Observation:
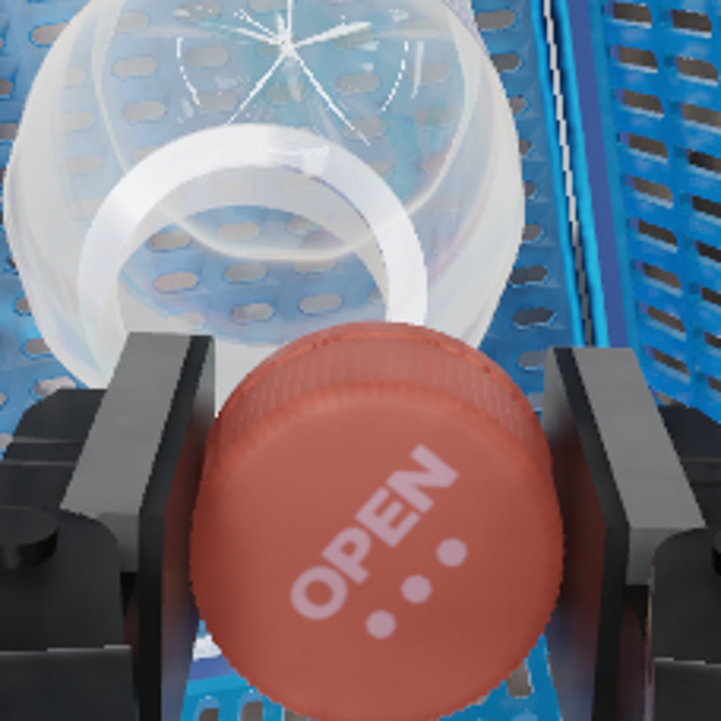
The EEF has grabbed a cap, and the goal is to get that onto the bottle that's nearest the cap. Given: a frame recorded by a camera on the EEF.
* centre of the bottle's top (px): (252, 297)
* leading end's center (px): (376, 489)
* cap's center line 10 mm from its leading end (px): (377, 538)
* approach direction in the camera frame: [-0.07, -0.23, 0.97]
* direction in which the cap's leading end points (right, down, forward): [-0.05, -0.21, 0.98]
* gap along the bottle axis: 22.3 mm
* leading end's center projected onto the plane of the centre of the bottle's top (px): (372, 396)
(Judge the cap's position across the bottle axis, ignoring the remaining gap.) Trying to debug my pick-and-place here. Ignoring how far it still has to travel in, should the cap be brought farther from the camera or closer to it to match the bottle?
Closer
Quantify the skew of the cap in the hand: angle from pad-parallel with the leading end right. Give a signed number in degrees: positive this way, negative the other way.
0
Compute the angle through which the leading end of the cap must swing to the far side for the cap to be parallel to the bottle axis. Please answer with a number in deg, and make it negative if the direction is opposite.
-1
